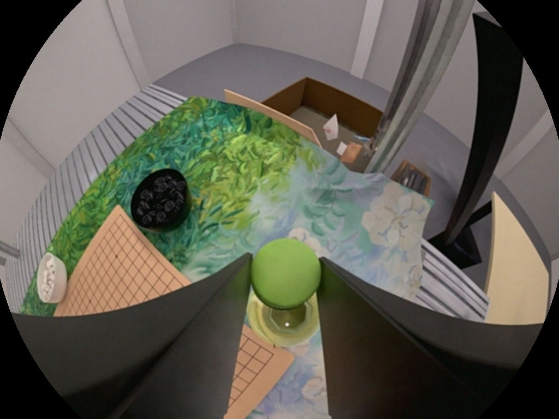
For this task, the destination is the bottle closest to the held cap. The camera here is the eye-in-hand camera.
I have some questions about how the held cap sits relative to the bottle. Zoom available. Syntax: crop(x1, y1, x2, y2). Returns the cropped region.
crop(180, 180, 380, 380)
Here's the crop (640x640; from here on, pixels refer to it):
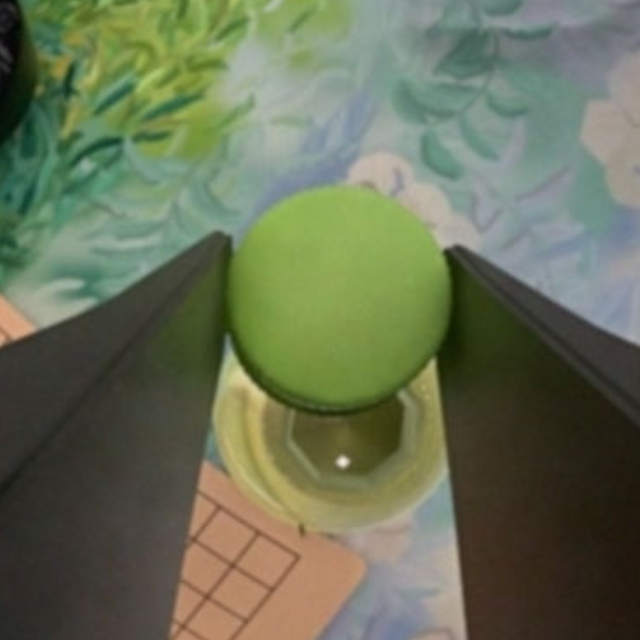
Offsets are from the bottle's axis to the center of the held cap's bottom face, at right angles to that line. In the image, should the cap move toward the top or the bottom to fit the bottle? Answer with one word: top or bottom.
bottom
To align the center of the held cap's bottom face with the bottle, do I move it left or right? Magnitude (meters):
right, 0.004 m
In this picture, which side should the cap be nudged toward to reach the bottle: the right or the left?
It should be nudged toward the right.
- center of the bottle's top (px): [353, 427]
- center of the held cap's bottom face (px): [331, 312]
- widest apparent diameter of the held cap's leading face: 209 px
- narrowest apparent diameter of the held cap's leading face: 204 px
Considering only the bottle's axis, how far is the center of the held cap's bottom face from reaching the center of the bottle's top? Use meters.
Unclear from nearly end-on: roughly 0.010 to 0.023 m. A look from the side would help.
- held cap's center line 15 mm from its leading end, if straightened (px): [335, 300]
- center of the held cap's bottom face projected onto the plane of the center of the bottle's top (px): [328, 322]
